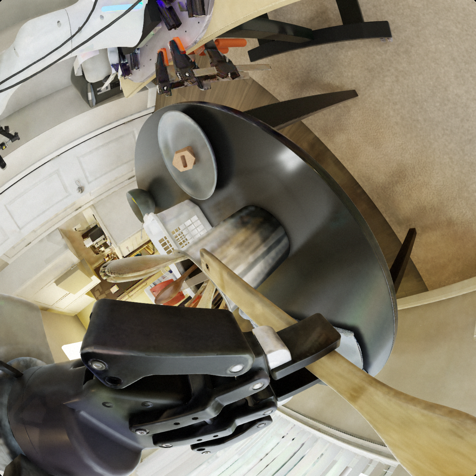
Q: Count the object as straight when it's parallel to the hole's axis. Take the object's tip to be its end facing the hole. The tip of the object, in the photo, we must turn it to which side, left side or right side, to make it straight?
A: right

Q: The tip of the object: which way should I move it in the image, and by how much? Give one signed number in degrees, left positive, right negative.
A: -16°

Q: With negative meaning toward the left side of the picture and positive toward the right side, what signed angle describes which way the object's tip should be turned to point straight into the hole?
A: +16°

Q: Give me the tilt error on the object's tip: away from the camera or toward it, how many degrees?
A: Away from the camera, 17°

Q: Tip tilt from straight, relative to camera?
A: 17° away from the camera.

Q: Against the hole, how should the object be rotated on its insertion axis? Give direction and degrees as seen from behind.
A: Anticlockwise 11°
